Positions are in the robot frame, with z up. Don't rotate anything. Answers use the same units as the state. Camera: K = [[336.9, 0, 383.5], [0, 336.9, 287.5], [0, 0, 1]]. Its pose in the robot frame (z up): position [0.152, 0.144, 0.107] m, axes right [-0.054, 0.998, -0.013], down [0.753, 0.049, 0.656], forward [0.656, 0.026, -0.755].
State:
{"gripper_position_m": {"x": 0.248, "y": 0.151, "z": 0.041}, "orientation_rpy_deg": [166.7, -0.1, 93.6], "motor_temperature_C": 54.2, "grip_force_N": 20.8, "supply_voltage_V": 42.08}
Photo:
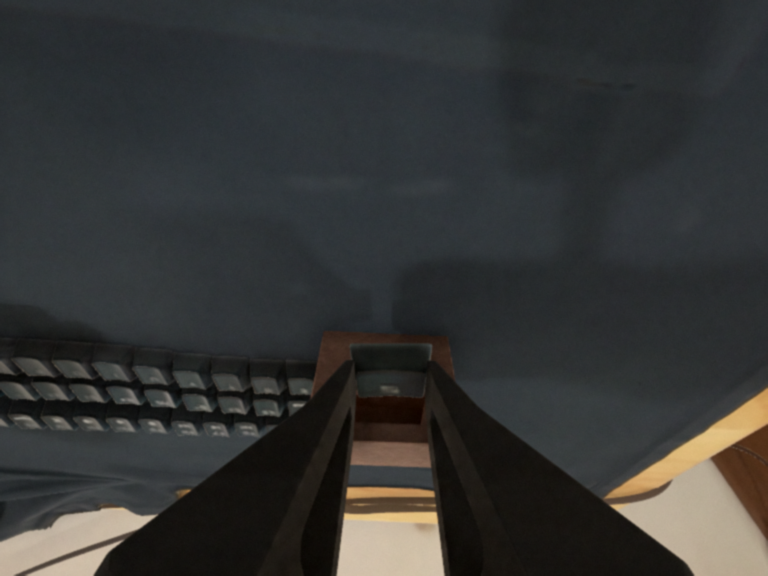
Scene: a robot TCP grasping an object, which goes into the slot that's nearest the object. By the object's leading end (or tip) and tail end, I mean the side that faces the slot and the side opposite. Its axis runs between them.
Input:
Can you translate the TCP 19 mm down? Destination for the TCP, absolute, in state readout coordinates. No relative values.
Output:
{"x": 0.248, "y": 0.151, "z": 0.022}
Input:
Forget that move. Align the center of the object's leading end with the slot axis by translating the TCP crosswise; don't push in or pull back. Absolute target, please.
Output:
{"x": 0.248, "y": 0.151, "z": 0.041}
